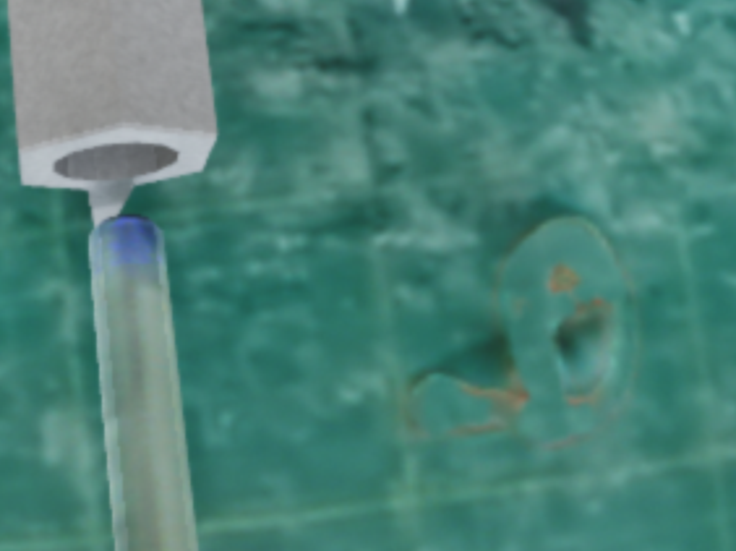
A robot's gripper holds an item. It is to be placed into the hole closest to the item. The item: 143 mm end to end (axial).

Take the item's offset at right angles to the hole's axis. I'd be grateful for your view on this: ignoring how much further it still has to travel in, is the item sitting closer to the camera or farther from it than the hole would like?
farther
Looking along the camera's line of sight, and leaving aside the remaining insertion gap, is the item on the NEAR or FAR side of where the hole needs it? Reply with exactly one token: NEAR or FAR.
FAR
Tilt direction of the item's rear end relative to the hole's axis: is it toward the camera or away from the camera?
Toward
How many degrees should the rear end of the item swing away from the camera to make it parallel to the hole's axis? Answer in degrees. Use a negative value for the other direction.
13.5
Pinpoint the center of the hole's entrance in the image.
[115, 162]
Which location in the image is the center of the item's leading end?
[124, 227]
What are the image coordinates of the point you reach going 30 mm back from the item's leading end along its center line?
[147, 456]
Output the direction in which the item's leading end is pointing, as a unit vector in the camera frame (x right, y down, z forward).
[-0.11, -0.93, 0.35]
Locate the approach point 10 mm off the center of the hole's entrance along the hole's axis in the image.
[123, 243]
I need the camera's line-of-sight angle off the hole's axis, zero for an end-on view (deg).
73.5 deg
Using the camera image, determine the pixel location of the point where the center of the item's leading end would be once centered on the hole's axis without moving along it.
[120, 208]
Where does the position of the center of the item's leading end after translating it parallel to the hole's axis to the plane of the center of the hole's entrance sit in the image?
[120, 184]
